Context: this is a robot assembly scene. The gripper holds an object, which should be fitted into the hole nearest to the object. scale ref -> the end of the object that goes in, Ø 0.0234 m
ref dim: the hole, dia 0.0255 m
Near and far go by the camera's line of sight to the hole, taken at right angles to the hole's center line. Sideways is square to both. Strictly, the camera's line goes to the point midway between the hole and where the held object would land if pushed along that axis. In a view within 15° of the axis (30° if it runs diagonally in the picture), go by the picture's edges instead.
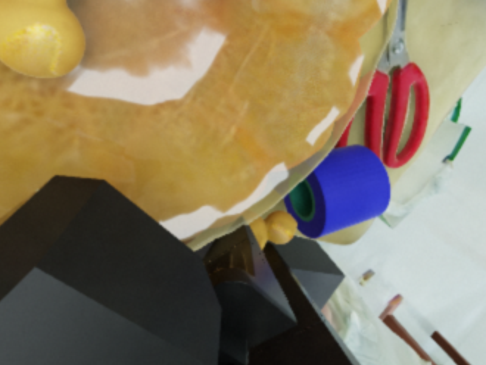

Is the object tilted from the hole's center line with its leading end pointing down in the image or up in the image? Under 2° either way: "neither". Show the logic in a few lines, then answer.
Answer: Leading end at [296, 223]
20 mm back along its center line: [263, 230]
If it were straight, that would be at [266, 233]
The difference has a component of 3.4 px up in the image
At about 1.84 px/mm, that's 3.4 / 1.84 = 1.8 mm
Its tail end leans asin(1.8 / 20) = 5° that way, so its leading end points down in the image
Answer: Down
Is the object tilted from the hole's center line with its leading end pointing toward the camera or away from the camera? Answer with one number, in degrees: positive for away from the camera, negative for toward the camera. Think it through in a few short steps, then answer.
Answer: If it were straight, the object would be seen about 64° from end-on
It's seen about 78° from end-on
Its tail end leans 78 - 64 = 14° away from the camera, so its leading end points toward the camera
Answer: -14
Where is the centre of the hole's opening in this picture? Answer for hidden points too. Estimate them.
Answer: [300, 197]
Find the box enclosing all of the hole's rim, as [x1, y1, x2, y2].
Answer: [290, 177, 312, 217]
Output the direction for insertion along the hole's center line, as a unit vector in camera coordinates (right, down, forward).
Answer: [0.90, -0.15, 0.42]
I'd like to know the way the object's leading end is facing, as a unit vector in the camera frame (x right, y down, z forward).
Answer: [0.98, -0.14, 0.15]
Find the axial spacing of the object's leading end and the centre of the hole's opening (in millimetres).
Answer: 10.2 mm
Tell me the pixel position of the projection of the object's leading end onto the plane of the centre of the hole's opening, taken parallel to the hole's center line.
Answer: [311, 219]
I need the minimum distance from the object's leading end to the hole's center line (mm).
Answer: 15.1 mm
